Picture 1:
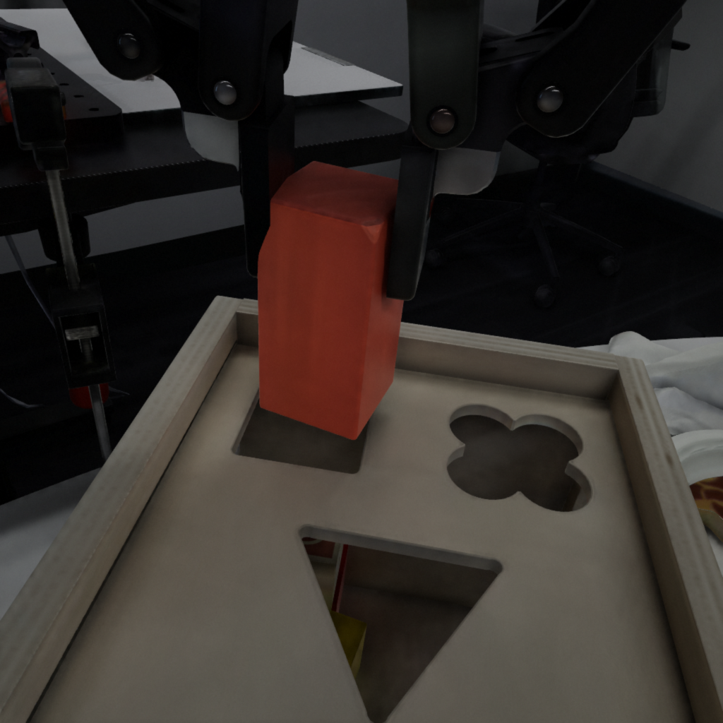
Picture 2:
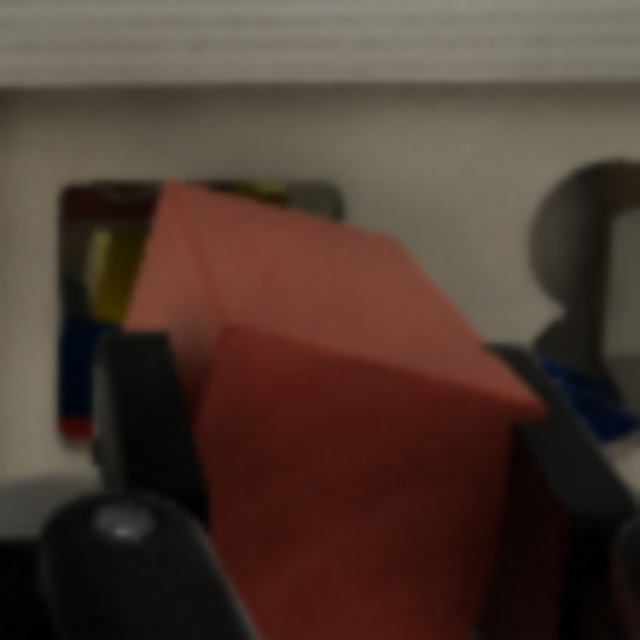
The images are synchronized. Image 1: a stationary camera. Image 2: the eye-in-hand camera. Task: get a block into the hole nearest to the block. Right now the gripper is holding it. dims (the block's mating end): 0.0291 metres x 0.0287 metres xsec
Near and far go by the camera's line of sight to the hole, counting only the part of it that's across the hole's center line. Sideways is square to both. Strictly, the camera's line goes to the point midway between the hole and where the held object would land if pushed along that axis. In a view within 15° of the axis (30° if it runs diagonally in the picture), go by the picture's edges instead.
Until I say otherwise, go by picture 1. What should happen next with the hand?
Roll the block 14° anticlockwise, as seen from its tail end. Move the block 6 mm to the left. Then slide it straight in.
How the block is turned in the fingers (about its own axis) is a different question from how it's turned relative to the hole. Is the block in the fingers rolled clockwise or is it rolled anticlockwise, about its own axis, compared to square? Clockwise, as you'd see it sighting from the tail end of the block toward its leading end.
clockwise
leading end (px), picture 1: x=328, y=395
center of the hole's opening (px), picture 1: x=307, y=421
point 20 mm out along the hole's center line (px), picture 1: x=310, y=365
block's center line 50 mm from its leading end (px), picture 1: x=338, y=230
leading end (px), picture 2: x=248, y=320
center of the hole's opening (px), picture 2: x=196, y=319
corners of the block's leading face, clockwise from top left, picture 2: x=164, y=176, x=400, y=234, x=329, y=458, x=100, y=402
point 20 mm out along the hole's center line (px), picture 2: x=216, y=369
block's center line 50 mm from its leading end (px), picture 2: x=317, y=475
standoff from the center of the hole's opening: 9 mm
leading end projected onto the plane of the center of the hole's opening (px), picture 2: x=238, y=300
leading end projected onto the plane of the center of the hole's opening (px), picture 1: x=326, y=418
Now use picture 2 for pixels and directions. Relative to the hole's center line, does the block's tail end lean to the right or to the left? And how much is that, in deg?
left, 1°
